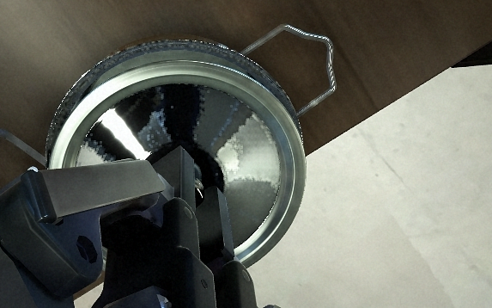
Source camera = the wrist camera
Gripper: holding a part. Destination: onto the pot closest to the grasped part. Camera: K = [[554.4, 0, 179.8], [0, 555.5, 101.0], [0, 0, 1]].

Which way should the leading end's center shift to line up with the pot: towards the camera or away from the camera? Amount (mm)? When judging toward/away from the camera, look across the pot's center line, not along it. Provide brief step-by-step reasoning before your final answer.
Leading end at (178,180), pot at (176,164)
Gap along the axis ≈ 0.8 mm
Pushed straight on, it lands at (178,179)
Its miss has a component of 14.5 px away from the camera
Scale that way ≈ 2.28 px/mm
Offset = 14.5 / 2.28 = 6.4 mm
=> 6.4 mm towards

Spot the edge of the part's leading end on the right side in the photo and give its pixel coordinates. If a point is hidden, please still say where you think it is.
(286,168)

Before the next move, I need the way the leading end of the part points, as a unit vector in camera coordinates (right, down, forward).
[-0.07, -0.37, 0.93]
